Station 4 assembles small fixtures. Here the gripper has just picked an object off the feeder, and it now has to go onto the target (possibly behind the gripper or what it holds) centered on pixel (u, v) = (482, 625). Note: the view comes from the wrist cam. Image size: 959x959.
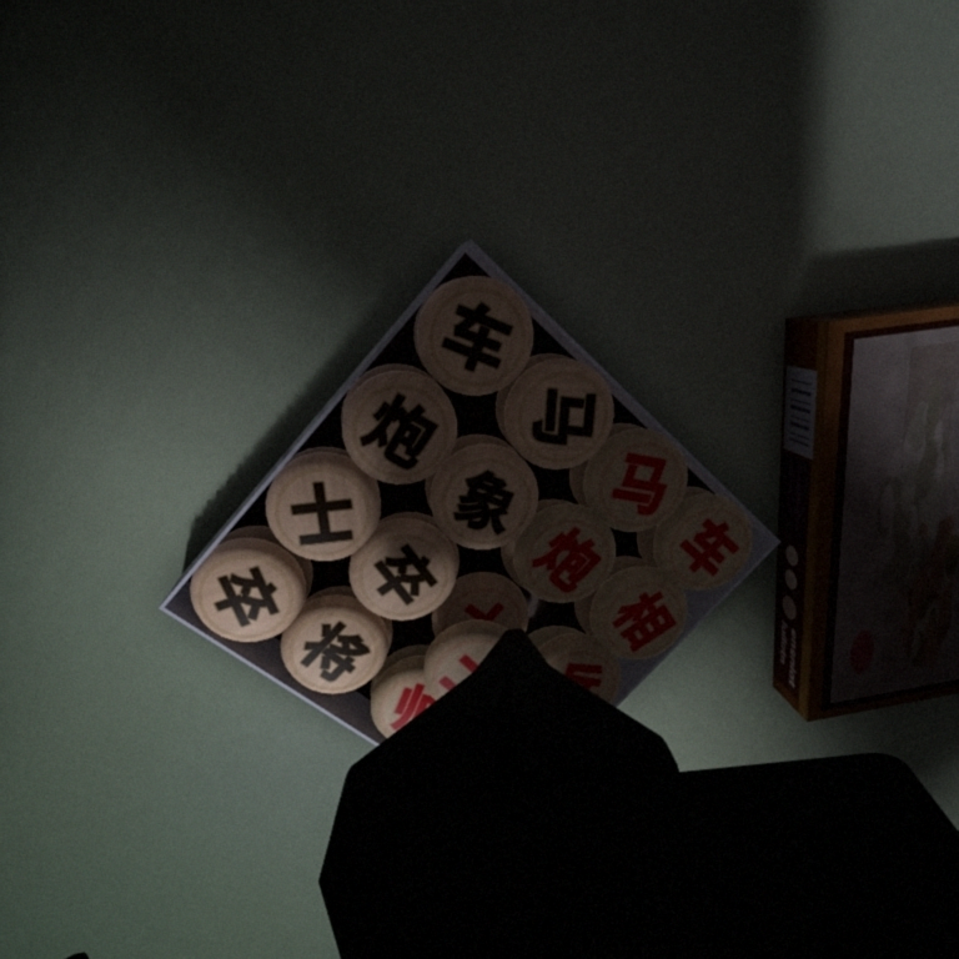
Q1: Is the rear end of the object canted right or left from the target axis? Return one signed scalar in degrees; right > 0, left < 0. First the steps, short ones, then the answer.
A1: Leading end at [476, 660]
10 mm back along its center line: [477, 682]
If it were straight, that would be at [481, 682]
The difference has a component of 3.8 px left
At about 4.09 px/mm, that's 3.8 / 4.09 = 0.9 mm
Its rear end leans asin(0.9 / 10) = 5° that way, so its leading end points right
Final answer: -5

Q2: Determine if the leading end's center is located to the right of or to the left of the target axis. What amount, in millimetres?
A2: 4.1 mm left

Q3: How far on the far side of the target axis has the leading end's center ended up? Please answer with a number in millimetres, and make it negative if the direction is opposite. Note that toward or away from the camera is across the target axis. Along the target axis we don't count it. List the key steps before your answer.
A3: Leading end at [476, 660], target at [482, 625]
Gap along the axis ≈ 8.2 mm
Pushed straight on, it lands at [471, 643]
Its miss has a component of 14.6 px to the far side
Scale that way ≈ 3.25 px/mm
Offset = 14.6 / 3.25 = 4.5 mm
Final answer: 4.5

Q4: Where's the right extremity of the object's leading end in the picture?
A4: [523, 649]

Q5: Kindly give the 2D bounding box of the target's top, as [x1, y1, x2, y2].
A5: [436, 583, 527, 665]

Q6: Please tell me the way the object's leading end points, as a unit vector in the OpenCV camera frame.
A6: [-0.05, -0.30, 0.95]

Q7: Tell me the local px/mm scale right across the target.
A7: 3.7
